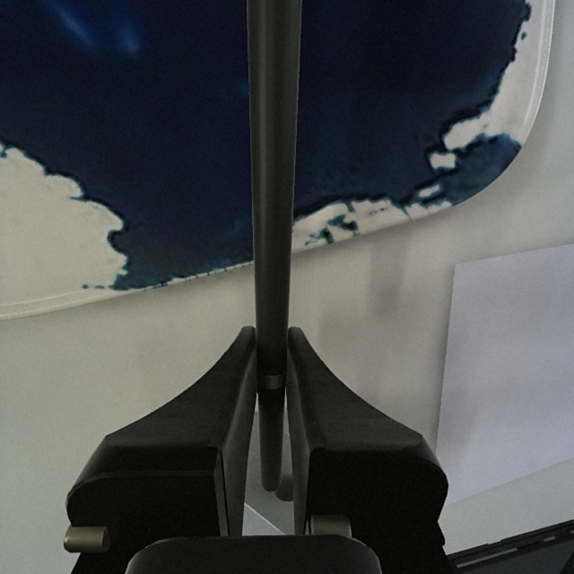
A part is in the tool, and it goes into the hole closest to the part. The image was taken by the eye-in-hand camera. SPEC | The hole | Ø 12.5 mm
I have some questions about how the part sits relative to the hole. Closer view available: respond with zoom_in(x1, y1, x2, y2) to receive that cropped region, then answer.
zoom_in(230, 400, 350, 520)
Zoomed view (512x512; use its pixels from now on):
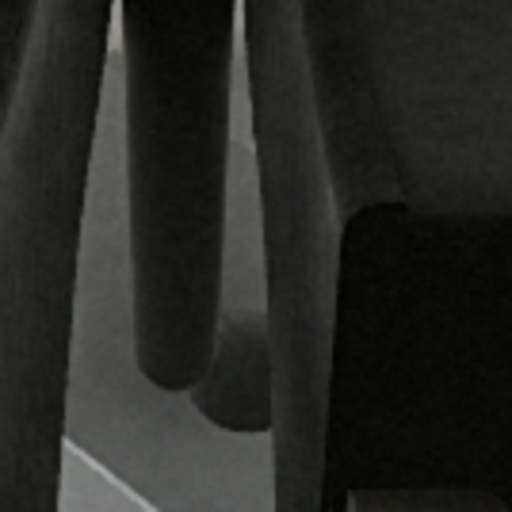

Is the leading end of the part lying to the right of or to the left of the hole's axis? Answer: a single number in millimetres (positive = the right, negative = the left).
-7.1
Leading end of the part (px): (175, 372)
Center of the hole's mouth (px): (247, 368)
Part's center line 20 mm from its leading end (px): (176, 225)
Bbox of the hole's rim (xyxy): [184, 309, 310, 433]
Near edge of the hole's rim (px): (247, 433)
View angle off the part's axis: 35 degrees
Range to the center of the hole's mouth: 15.7 cm
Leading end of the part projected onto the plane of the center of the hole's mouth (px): (175, 386)
